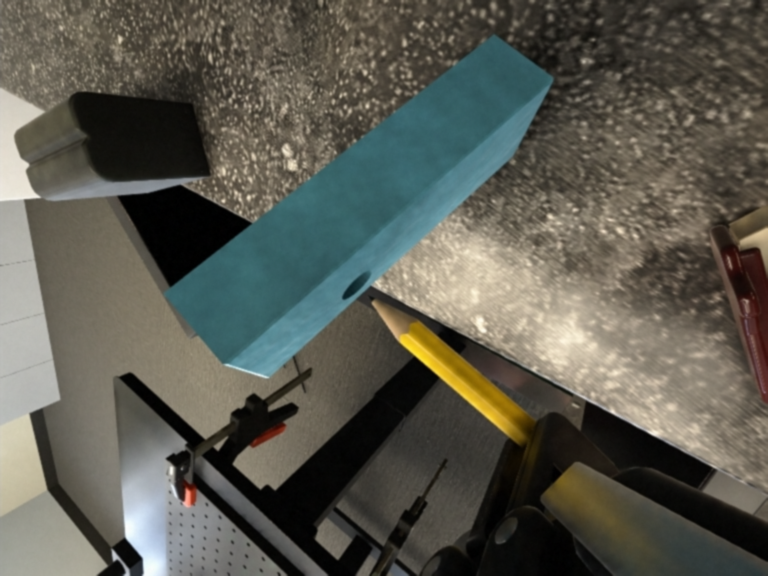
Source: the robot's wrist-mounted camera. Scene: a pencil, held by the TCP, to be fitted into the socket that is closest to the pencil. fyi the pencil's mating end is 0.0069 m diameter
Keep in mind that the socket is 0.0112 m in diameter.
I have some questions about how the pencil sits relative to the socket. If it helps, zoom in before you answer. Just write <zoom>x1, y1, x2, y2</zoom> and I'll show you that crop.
<zoom>300, 230, 480, 410</zoom>
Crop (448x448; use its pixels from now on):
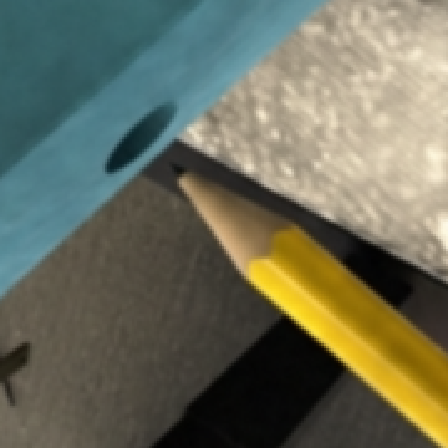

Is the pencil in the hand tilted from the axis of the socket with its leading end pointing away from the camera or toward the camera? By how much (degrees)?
Toward, 7°
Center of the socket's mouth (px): [142, 137]
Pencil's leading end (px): [167, 162]
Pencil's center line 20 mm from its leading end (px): [310, 284]
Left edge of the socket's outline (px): [106, 173]
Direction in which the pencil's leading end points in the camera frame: [-0.76, -0.65, 0.08]
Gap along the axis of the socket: 4.7 mm
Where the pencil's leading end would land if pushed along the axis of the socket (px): [137, 132]
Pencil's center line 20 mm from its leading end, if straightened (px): [301, 296]
